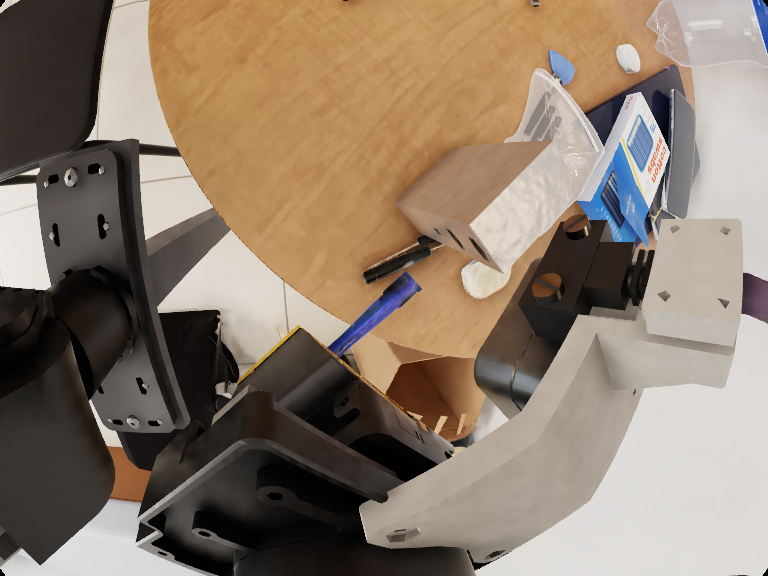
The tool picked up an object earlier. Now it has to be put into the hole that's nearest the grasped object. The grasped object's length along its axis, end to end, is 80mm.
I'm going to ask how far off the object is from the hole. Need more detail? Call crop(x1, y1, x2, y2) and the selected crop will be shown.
crop(330, 150, 510, 330)
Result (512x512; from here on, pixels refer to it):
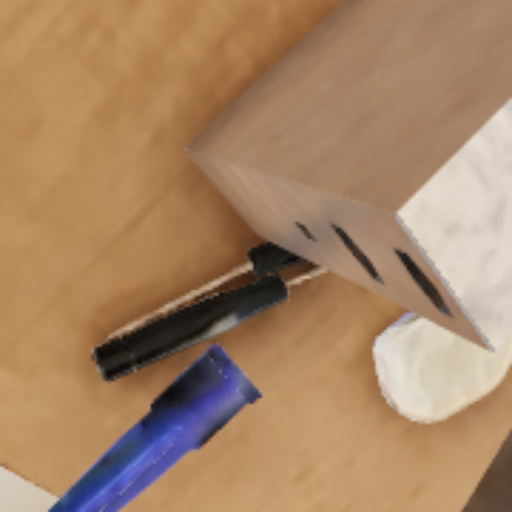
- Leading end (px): [239, 368]
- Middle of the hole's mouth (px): [358, 254]
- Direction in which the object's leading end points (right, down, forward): [0.74, -0.68, -0.03]
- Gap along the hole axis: 27.5 mm
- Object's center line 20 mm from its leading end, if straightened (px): [147, 459]
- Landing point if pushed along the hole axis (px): [363, 245]
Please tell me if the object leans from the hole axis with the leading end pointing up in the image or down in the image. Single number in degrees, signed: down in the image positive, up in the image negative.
2
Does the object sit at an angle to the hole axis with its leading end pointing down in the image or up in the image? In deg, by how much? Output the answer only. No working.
2° down
